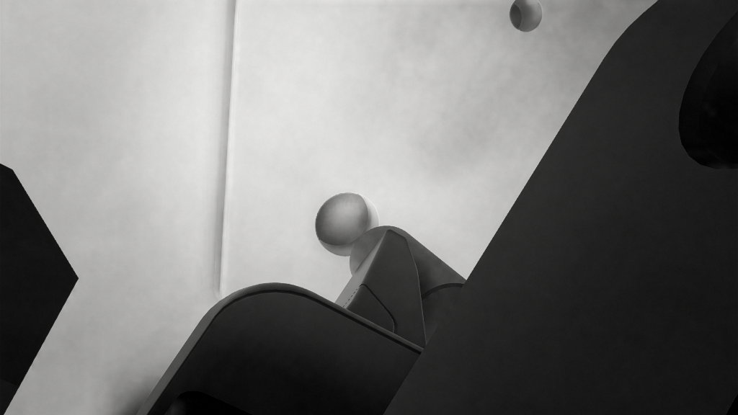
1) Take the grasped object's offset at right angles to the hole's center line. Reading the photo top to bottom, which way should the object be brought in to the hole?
Toward the top
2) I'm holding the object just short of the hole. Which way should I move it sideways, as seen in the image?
Left.
